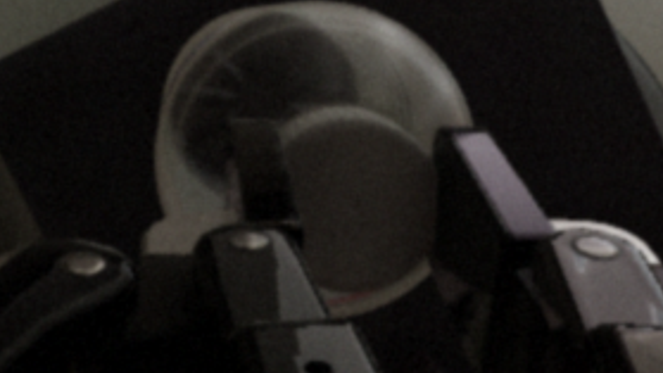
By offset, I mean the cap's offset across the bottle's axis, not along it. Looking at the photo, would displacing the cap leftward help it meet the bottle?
No
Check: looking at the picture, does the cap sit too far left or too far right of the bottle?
Too far left
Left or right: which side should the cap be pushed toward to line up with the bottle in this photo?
right
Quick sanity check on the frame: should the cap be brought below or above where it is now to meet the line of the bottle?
Below
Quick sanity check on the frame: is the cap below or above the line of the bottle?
Above
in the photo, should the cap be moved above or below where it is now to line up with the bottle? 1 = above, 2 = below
2
